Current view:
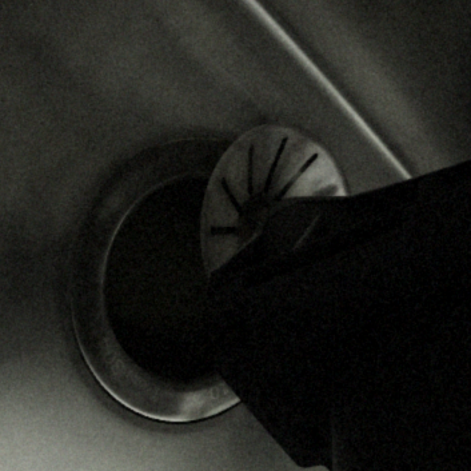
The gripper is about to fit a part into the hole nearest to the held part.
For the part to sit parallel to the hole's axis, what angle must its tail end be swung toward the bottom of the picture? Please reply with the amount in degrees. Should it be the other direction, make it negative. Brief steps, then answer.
Leading end at (261, 228)
10 mm back along its center line: (278, 228)
If it were straight, that would be at (278, 229)
The difference has a component of 0.2 px toward the top of the picture
At about 2.54 px/mm, that's 0.2 / 2.54 = 0.1 mm
Its tail end leans asin(0.1 / 10) = 1° that way, so its leading end points toward the bottom of the picture
Final answer: 1

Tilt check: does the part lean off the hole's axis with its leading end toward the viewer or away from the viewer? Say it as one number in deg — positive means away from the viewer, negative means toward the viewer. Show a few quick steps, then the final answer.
If it were straight, the part would be seen about 42° from end-on
It's seen about 43° from end-on
Its tail end leans 43 - 42 = 1° away from the viewer, so its leading end points toward the viewer
Final answer: -1

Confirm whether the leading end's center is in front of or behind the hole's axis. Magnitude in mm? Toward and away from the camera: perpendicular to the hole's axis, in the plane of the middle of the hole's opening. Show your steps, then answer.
Leading end at (261, 228), hole at (206, 284)
Gap along the axis ≈ 9.0 mm
Pushed straight in, it lands at (247, 227)
Its miss has a component of 33.1 px away from the viewer
Scale that way ≈ 1.9 px/mm
Offset = 33.1 / 1.9 = 17.4 mm
Final answer: 17.4 mm behind

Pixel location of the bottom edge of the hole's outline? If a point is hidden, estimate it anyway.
(189, 428)

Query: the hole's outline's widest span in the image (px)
297

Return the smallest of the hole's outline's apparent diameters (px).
242

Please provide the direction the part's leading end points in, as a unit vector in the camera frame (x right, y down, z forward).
[-0.65, -0.08, 0.76]

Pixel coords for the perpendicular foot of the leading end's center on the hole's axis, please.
(220, 287)
